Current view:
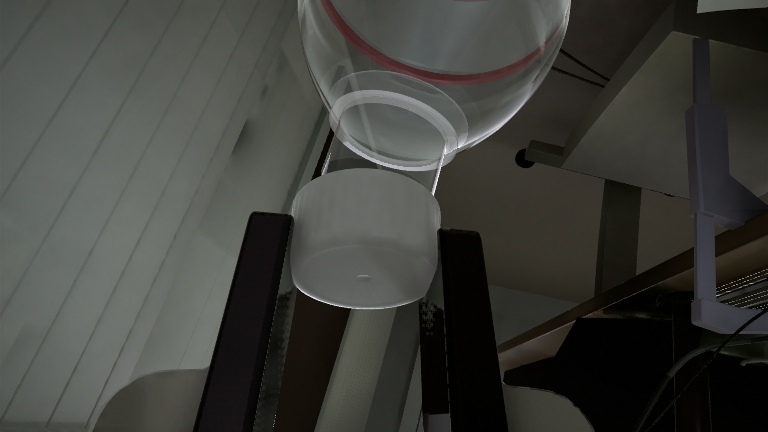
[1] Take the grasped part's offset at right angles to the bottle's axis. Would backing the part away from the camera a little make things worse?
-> No
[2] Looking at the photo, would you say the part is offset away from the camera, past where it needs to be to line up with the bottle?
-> No
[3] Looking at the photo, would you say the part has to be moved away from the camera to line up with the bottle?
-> Yes
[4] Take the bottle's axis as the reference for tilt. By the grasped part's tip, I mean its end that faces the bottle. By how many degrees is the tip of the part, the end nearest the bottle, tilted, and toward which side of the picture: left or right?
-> 12° to the left
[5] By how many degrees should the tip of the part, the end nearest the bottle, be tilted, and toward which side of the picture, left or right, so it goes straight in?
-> 12° to the right
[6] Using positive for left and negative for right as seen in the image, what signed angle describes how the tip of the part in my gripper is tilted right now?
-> 12°
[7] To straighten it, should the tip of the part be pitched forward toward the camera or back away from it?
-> The tip should be pitched forward toward the camera.
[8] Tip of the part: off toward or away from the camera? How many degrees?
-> Away, 15°
